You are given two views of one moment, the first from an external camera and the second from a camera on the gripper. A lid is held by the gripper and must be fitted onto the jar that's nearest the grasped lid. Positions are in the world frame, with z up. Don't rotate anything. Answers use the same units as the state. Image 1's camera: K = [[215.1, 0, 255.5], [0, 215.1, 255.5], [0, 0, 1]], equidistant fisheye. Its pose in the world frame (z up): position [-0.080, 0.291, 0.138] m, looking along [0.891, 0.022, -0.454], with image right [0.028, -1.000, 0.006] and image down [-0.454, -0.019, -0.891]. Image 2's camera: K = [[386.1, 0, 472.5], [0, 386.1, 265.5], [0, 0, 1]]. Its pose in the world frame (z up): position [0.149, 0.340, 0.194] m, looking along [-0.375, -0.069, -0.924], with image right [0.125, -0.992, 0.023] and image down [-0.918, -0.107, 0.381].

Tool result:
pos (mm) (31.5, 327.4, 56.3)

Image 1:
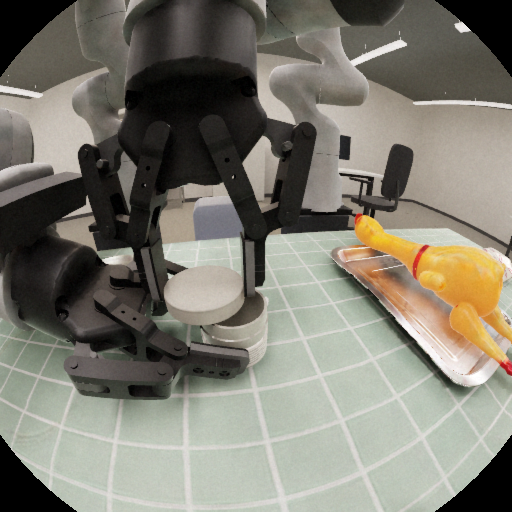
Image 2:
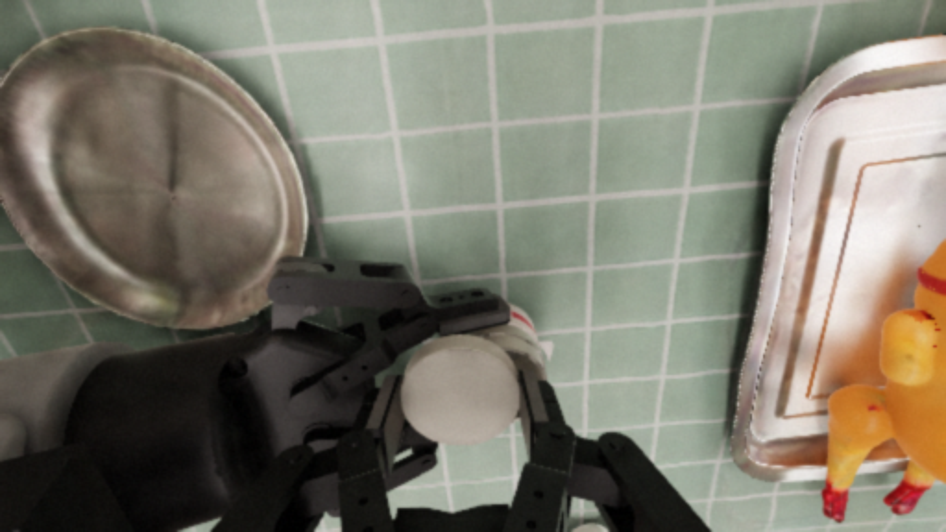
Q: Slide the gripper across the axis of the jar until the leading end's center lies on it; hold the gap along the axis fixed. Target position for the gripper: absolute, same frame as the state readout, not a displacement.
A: (29.6, 308.8, 56.3)

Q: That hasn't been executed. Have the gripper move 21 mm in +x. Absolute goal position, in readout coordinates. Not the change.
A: (52.5, 327.4, 56.3)
